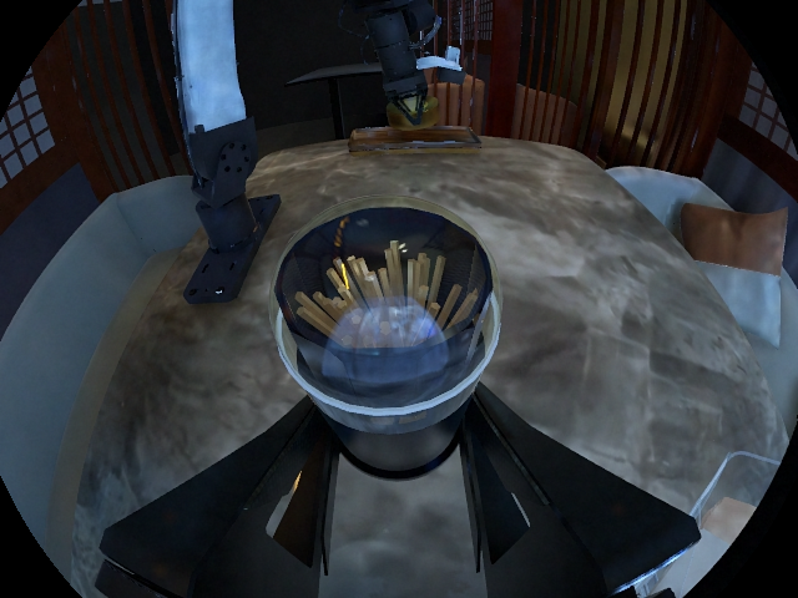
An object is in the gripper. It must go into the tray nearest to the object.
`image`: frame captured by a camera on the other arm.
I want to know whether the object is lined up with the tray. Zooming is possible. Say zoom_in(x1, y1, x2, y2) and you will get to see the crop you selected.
zoom_in(340, 10, 560, 230)
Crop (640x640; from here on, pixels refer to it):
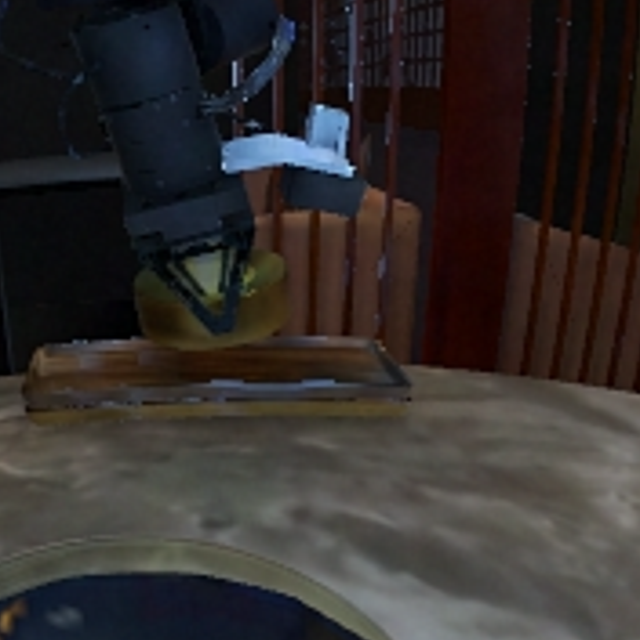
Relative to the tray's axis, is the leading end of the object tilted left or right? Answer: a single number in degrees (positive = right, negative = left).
7.7
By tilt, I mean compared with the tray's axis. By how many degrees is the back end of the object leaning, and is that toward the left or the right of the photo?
7.7°, toward the left.
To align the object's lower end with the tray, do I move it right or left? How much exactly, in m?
Can't tell exactly from this view: probably between 0.0050 m left and 0.0050 m right. A closer look or another angle would help.
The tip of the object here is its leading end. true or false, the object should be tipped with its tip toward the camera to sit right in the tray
true
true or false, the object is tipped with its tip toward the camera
false
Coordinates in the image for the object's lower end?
[216, 316]
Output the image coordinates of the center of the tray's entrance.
[213, 357]
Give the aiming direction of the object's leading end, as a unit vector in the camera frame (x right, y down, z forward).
[0.17, 0.50, 0.85]
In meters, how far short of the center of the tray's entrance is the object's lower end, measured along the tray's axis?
Can't tell exactly from this far: roughly 0.0000 to 0.0390 m. A closer look would settle it.
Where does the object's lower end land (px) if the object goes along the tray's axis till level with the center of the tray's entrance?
[217, 356]
